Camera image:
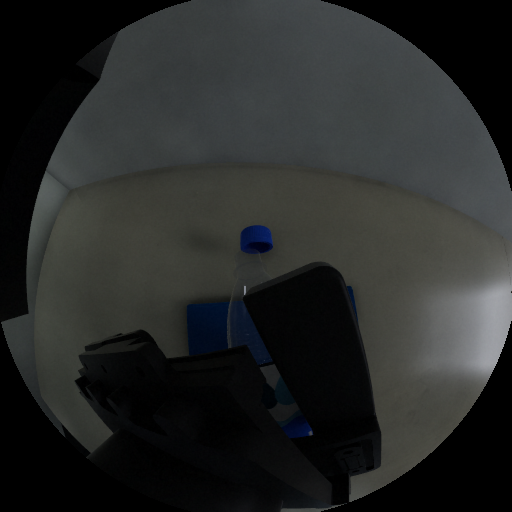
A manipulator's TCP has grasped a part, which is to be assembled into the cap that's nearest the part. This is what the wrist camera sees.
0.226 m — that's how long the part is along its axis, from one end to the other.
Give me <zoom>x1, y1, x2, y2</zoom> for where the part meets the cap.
<zoom>200, 200, 300, 300</zoom>
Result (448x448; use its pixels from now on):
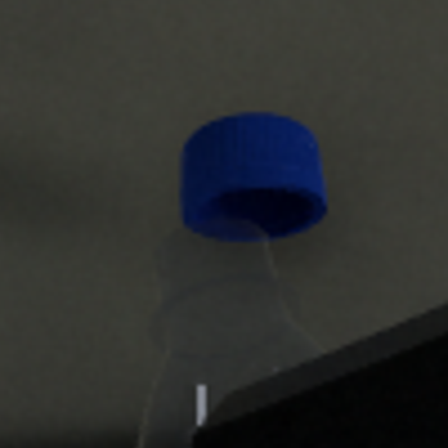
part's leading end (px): [209, 253]
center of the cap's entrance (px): [254, 214]
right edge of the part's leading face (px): [266, 242]
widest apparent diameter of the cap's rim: 121 px
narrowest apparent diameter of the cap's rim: 49 px
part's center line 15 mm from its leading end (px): [223, 312]
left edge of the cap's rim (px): [193, 218]
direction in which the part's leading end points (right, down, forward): [-0.22, -0.81, 0.55]
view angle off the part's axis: 56°
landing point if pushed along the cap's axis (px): [208, 222]
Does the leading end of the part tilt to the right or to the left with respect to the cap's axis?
left
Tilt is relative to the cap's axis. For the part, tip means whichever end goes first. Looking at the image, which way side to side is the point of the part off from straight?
Left
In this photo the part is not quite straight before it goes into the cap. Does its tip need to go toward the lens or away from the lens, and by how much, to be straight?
Toward the lens, 13°
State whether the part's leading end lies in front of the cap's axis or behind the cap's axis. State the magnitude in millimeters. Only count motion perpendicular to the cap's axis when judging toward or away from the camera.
Can't tell exactly from this view: somewhere between 0 mm and 11 mm behind. A closer look or another angle would help.
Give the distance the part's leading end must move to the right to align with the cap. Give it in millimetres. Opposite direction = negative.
+10
